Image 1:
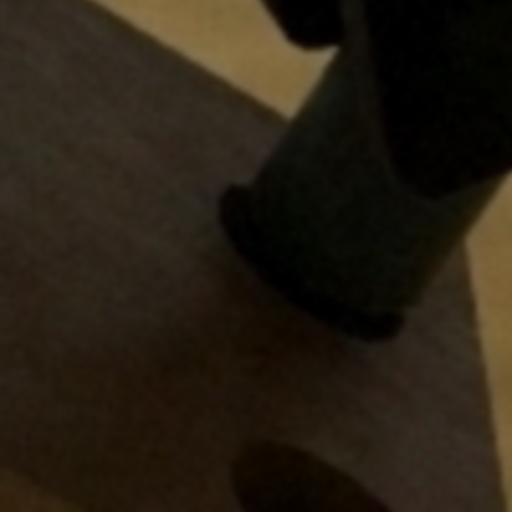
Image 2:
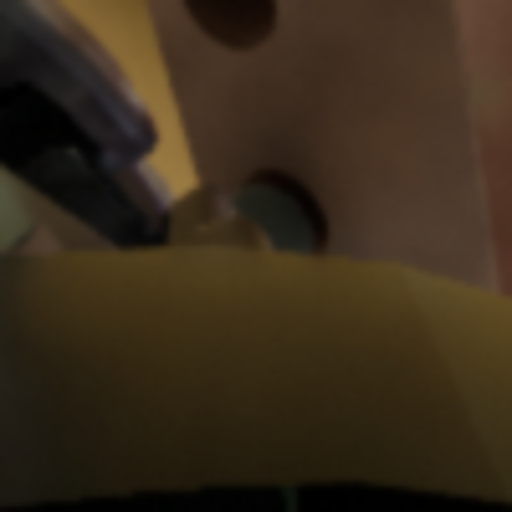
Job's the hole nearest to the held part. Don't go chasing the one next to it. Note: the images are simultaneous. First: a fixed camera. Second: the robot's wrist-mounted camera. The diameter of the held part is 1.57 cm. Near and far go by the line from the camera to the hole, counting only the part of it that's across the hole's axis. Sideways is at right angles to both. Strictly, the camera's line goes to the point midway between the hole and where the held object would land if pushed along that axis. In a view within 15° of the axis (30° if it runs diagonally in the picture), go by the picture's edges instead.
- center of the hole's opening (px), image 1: (311, 262)
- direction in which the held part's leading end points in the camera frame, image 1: [-0.52, 0.69, 0.51]
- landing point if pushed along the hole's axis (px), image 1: (323, 262)
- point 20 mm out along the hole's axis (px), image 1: (464, 64)

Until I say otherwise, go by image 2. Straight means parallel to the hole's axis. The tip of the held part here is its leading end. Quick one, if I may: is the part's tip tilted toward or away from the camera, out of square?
Away

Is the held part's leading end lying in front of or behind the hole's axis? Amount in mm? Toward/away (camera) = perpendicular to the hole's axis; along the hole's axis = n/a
behind, 1.6 mm
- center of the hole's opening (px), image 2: (282, 216)
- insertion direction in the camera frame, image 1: [-0.58, 0.68, 0.44]
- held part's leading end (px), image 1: (329, 254)
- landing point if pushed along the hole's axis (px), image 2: (278, 221)
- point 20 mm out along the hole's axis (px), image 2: (203, 286)
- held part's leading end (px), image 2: (275, 224)
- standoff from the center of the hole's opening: 0.9 mm

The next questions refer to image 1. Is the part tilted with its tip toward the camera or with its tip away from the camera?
It's tilted 4° with its tip away from the camera.
